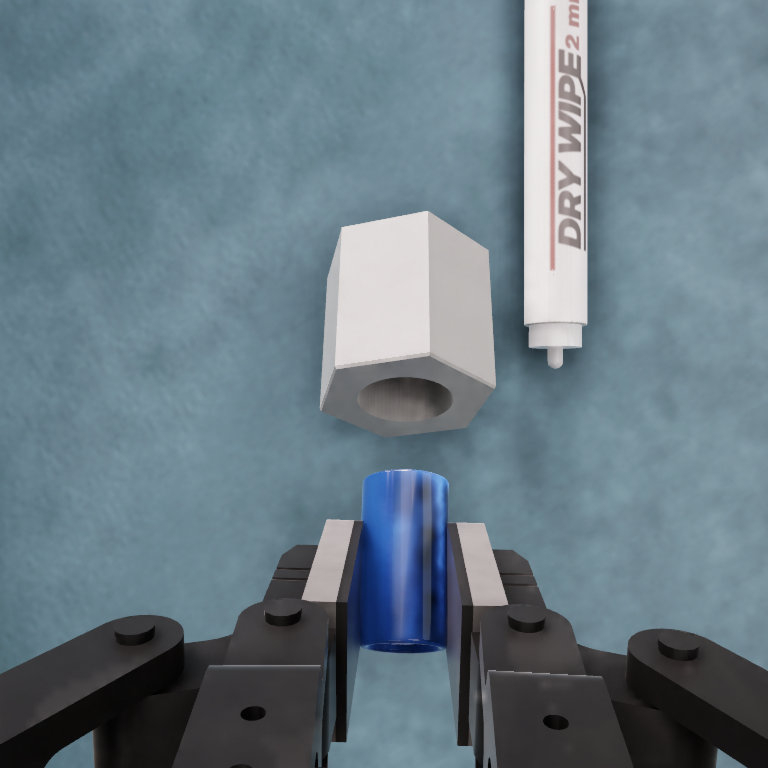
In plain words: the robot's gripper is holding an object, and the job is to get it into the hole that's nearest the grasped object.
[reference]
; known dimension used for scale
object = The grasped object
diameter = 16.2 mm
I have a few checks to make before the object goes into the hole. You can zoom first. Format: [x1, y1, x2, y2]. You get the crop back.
[180, 230, 650, 700]
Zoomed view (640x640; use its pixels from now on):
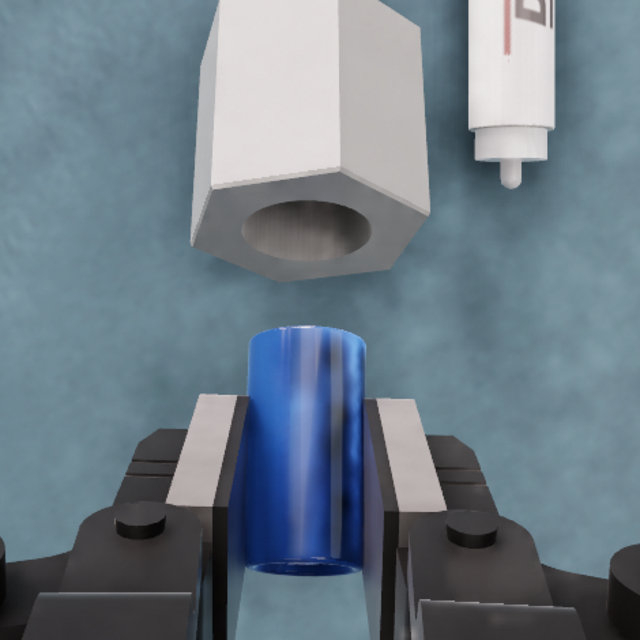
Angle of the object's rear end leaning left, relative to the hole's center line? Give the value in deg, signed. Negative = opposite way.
1
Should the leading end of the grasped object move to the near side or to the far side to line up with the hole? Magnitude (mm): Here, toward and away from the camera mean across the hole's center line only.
Near side, 0.5 mm
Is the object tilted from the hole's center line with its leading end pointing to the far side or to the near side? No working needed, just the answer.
Near side
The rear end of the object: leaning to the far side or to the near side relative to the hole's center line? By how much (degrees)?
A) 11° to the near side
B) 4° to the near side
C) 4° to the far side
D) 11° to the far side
C
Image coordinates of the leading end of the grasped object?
[307, 343]
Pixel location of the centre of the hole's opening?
[306, 232]
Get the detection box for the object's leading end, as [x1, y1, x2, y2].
[249, 325, 365, 360]
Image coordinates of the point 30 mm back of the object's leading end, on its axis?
[304, 568]
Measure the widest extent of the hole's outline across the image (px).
130 px
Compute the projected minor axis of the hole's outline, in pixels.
60 px
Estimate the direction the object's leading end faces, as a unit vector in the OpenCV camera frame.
[0.02, -0.91, 0.41]
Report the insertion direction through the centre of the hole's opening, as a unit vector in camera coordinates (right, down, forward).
[0.01, -0.88, 0.48]
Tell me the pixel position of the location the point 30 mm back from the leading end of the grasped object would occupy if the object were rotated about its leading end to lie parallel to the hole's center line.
[306, 565]
